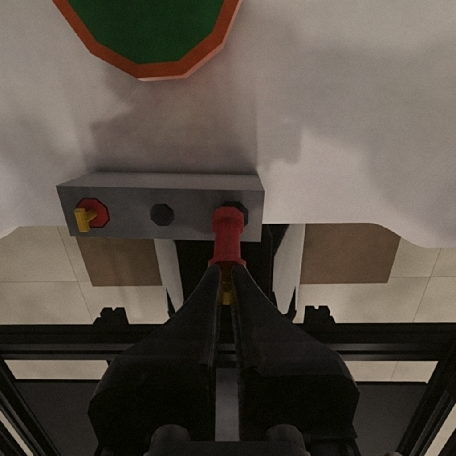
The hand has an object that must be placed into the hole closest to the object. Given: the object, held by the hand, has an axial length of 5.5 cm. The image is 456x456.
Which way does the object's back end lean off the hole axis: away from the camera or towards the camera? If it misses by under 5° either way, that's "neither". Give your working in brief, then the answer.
Leading end at (227, 217)
50 mm back along its center line: (226, 289)
If it were straight, that would be at (224, 260)
The difference has a component of 33.0 px away from the camera
At about 1.8 px/mm, that's 33.0 / 1.8 = 18.3 mm
Its back end leans asin(18.3 / 50) = 21° that way, so its leading end points towards the camera
Final answer: away
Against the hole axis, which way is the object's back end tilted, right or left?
right
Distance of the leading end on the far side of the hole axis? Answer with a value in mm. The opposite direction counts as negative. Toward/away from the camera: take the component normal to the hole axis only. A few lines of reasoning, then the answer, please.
Leading end at (227, 217), hole at (232, 216)
Gap along the axis ≈ 6.3 mm
Pushed straight in, it lands at (228, 213)
Its miss has a component of 3.0 px towards the camera
Scale that way ≈ 1.43 px/mm
Offset = 3.0 / 1.43 = 2.1 mm
Final answer: -2.1
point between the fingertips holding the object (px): (226, 279)
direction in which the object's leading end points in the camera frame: [0.01, -0.72, 0.69]
